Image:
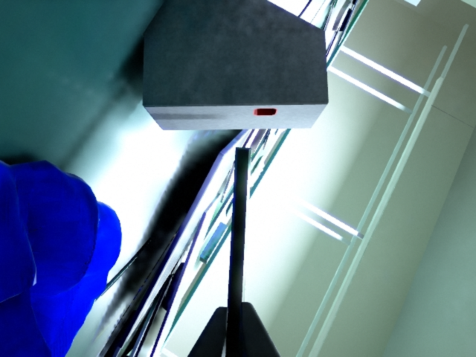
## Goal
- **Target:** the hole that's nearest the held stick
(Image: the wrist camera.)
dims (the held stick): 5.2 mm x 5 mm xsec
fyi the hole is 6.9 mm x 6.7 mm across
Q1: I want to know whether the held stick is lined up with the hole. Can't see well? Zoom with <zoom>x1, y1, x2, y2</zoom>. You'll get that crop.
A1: <zoom>150, 50, 340, 240</zoom>
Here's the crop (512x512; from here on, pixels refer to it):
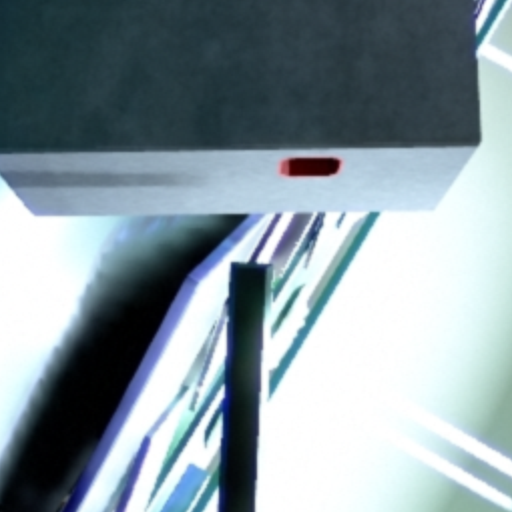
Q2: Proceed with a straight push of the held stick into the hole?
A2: No. Tilt the held stick's back end 4° to the right, pivoting on its leading end. Shift the held stick 7.2 mm to the right and 3.7 mm toward the viewer. Then push it straight in.
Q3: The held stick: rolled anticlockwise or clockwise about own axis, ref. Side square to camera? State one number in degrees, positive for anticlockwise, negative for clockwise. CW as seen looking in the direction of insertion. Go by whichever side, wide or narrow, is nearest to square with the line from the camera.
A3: +2
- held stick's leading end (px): [252, 265]
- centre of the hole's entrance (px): [310, 167]
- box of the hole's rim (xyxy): [280, 157, 340, 176]
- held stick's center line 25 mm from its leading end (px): [242, 471]
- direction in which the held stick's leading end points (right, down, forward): [0.05, -0.99, 0.14]
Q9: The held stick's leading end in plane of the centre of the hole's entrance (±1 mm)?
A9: no
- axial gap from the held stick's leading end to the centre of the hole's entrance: 11.1 mm
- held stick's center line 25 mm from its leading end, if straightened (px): [255, 471]
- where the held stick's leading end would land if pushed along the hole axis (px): [250, 178]
